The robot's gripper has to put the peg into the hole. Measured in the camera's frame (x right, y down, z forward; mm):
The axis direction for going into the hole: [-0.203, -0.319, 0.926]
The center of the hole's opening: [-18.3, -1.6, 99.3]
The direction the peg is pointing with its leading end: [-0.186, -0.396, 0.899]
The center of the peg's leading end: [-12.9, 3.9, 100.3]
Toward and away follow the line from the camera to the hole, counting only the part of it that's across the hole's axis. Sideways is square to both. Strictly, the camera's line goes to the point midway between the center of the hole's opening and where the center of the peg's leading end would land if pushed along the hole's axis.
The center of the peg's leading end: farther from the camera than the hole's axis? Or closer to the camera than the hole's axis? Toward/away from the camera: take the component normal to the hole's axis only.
Farther
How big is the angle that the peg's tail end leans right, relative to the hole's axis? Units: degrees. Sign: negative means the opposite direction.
-1
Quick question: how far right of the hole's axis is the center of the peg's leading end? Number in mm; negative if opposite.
4.4
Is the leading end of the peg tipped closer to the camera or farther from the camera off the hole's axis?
Closer
